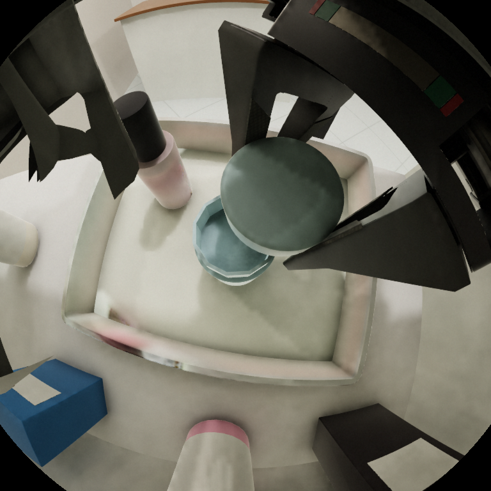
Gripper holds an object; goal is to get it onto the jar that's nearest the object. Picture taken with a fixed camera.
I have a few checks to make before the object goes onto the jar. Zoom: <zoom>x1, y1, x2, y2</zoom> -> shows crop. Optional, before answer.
<zoom>160, 80, 390, 310</zoom>
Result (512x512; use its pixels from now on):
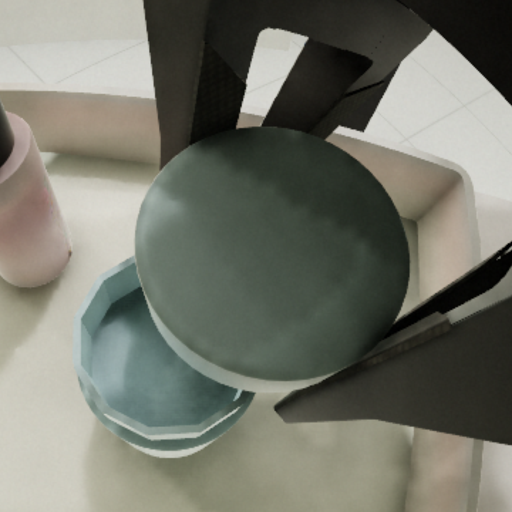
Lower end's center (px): (264, 274)
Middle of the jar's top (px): (168, 337)
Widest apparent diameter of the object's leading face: 234 px
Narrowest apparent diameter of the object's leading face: 215 px
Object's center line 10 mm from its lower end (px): (273, 251)
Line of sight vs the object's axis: 23 degrees
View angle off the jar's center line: 16 degrees
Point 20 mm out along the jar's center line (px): (168, 296)
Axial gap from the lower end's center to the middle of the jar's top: 0.77 cm
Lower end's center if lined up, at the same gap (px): (168, 323)
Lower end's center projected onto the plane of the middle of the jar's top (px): (256, 290)

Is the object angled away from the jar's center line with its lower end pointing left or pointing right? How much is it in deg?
2 degrees right

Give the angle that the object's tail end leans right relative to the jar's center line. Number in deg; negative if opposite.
-2

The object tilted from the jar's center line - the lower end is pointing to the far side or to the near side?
Far side

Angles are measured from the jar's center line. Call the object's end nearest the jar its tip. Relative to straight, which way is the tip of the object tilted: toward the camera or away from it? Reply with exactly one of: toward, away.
away

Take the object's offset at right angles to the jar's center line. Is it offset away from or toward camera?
Away

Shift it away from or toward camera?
Toward
